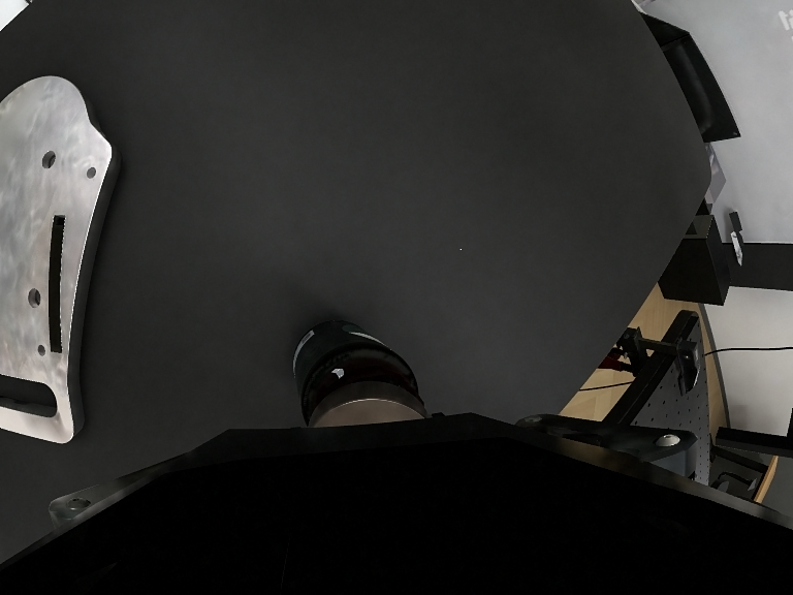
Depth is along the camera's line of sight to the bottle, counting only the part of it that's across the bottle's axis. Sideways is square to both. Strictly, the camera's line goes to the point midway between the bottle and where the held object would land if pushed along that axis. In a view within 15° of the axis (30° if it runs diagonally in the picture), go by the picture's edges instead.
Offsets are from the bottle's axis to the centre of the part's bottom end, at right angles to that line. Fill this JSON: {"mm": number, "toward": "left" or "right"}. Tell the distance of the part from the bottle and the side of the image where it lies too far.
{"mm": 6, "toward": "left"}
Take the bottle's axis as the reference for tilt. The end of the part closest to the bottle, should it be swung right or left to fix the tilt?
It should be swung left.
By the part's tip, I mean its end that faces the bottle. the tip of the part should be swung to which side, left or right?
left
